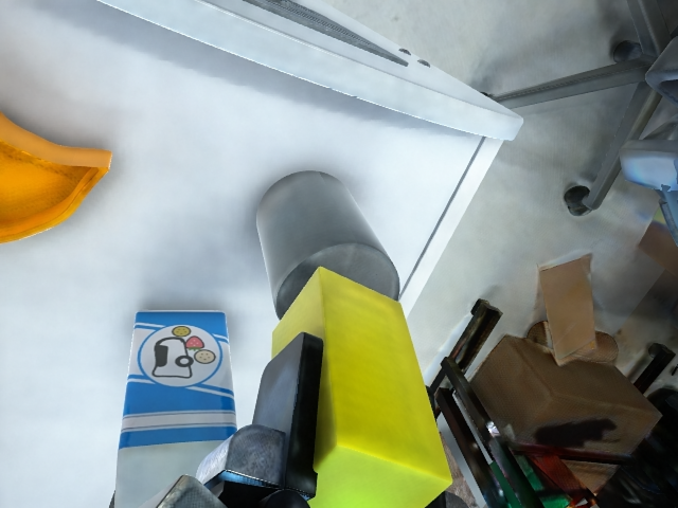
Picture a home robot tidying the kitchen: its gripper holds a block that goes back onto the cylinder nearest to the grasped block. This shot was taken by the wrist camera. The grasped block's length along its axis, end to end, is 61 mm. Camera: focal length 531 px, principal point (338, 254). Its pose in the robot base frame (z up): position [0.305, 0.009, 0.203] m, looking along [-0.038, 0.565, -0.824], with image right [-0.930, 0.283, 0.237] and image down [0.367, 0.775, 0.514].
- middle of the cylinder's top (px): (339, 298)

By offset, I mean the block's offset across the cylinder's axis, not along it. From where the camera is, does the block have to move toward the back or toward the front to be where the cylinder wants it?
back

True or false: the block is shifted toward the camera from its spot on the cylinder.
True
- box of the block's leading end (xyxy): [270, 264, 402, 363]
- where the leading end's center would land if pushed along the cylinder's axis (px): (324, 287)
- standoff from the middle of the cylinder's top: 16.4 mm

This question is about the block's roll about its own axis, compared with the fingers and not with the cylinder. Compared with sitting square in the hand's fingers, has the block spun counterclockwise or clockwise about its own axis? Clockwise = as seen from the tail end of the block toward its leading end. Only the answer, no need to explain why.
counterclockwise

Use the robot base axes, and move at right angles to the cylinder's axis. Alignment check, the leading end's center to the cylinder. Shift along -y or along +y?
+y

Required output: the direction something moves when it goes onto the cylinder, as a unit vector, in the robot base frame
[0.00, 0.00, -1.00]
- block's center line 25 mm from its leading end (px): (343, 377)

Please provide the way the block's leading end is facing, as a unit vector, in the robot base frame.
[-0.15, 0.02, -0.99]

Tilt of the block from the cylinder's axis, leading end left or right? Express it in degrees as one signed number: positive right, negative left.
+8.8

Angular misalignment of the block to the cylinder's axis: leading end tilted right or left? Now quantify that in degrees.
8.8° right

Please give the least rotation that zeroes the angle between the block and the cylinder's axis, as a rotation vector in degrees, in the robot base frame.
[-1, -9, 0]
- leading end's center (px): (336, 317)
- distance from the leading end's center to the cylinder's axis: 7.4 mm
